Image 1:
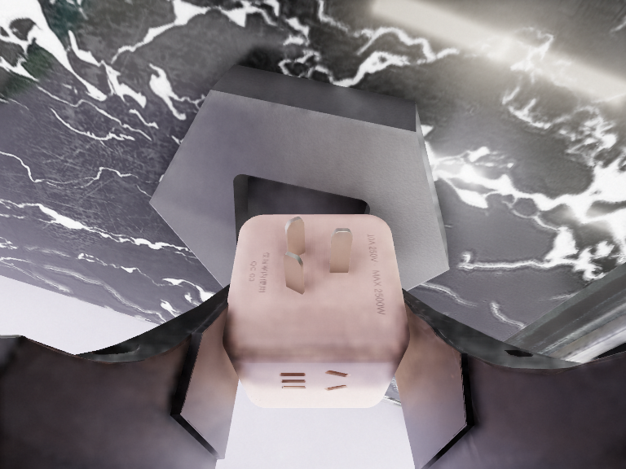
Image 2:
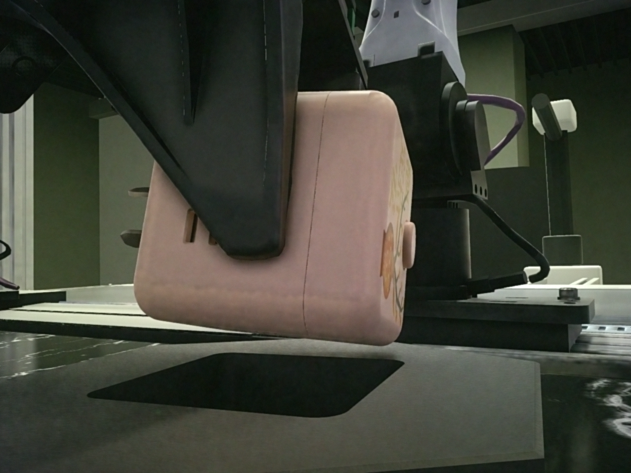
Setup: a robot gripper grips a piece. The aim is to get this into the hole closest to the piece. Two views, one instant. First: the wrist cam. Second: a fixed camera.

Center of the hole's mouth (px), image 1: (295, 236)
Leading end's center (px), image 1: (315, 254)
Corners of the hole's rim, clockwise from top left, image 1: (232, 171), (372, 202), (345, 287), (237, 262)
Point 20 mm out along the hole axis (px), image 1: (285, 269)
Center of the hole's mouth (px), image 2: (262, 376)
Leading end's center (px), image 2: (278, 334)
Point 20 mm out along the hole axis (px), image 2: (260, 293)
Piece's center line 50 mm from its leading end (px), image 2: (300, 153)
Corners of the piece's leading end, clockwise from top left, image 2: (135, 317), (366, 340), (394, 348), (221, 330)
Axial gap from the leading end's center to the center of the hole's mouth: 9 mm
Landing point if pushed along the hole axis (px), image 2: (279, 367)
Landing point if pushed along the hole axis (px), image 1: (318, 240)
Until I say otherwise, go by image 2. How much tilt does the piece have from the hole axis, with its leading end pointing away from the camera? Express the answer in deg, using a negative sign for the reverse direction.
-8
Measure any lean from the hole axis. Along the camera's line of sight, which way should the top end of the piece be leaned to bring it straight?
Toward the camera
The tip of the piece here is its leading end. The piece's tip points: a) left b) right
a
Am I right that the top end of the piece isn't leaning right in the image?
No
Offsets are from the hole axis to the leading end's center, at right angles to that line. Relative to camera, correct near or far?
Near
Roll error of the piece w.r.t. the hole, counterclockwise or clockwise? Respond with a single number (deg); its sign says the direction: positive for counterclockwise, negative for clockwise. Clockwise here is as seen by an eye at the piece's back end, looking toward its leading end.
7
